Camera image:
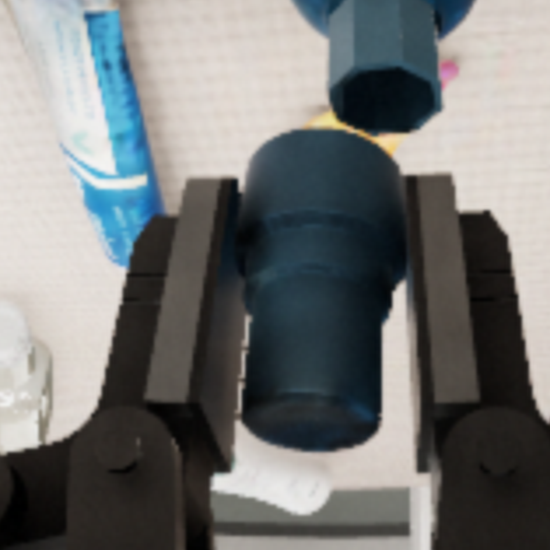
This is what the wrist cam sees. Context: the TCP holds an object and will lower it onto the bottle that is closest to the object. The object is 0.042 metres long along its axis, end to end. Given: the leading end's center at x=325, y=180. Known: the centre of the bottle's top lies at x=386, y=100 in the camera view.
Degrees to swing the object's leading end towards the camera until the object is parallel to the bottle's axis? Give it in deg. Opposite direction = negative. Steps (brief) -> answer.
Leading end at x=325, y=180
30 mm back along its center line: x=320, y=349
If it were straight, that would be at x=321, y=362
The difference has a component of 11.1 px closer to the camera
At about 2.9 px/mm, that's 11.1 / 2.9 = 3.8 mm
Its tail end leans asin(3.8 / 30) = 7° that way, so its leading end points farther from the camera
Answer: 7

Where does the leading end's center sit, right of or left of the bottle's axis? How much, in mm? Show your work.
Leading end at x=325, y=180, bottle at x=386, y=100
Gap along the axis ≈ 11.7 mm
Pushed straight on, it lands at x=327, y=121
Its miss has a component of 59.3 px left
Scale that way ≈ 6.24 px/mm
Offset = 59.3 / 6.24 = 9.5 mm
Answer: Left, 9.5 mm

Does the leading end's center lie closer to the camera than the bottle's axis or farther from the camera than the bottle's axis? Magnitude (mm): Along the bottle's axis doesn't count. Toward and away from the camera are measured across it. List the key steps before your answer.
Leading end at x=325, y=180, bottle at x=386, y=100
Gap along the axis ≈ 11.7 mm
Pushed straight on, it lands at x=327, y=121
Its miss has a component of 21.3 px farther from the camera
Scale that way ≈ 4.0 px/mm
Offset = 21.3 / 4.0 = 5.3 mm
Answer: Farther, 5.3 mm
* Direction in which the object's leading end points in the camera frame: [-0.02, -0.68, 0.74]
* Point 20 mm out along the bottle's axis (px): x=389, y=207
